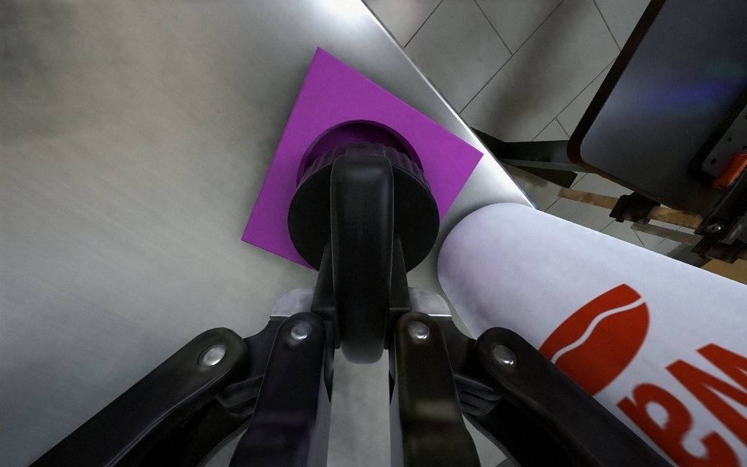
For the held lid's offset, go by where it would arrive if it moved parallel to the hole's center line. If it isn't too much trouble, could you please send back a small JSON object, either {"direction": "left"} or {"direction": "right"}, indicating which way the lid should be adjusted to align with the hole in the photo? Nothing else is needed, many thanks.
{"direction": "left"}

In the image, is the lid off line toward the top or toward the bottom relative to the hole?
Toward the bottom

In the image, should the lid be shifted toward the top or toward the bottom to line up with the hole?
Toward the top

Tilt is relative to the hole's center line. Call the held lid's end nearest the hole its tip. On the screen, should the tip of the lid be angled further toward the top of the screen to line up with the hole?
No

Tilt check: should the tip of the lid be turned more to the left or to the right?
left
